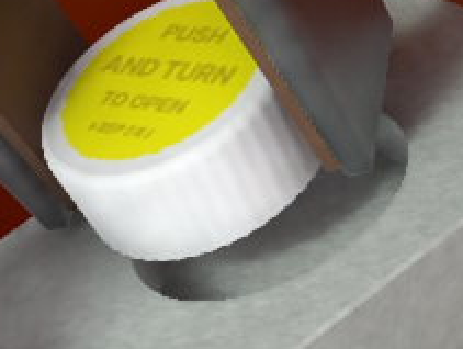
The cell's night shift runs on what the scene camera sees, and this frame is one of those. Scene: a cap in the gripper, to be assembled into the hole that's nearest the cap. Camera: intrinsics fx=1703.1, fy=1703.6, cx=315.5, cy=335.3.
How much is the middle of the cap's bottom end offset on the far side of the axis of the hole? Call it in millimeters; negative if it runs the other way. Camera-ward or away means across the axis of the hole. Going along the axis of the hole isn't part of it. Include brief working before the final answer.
Lower end at [211, 157], hole at [267, 198]
Gap along the axis ≈ 3.2 mm
Pushed straight in, it lands at [221, 175]
Its miss has a component of 41.7 px away from the camera
Scale that way ≈ 3.75 px/mm
Offset = 41.7 / 3.75 = 11.1 mm
Answer: 11.1
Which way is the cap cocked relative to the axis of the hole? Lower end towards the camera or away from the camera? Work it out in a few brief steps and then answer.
Lower end at [211, 157]
10 mm back along its center line: [178, 105]
If it were straight, that would be at [180, 98]
The difference has a component of 3.9 px towards the camera
At about 3.44 px/mm, that's 3.9 / 3.44 = 1.1 mm
Its top leans asin(1.1 / 10) = 6° that way, so its lower end points away from the camera
Answer: Away
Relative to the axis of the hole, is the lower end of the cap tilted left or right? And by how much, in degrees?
Right, 4 degrees
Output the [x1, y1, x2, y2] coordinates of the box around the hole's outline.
[130, 105, 408, 301]
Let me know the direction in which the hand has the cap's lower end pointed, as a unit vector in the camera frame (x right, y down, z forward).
[0.40, 0.62, 0.67]
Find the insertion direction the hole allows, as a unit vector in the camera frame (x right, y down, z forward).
[0.38, 0.72, 0.59]
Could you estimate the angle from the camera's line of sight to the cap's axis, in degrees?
55 degrees
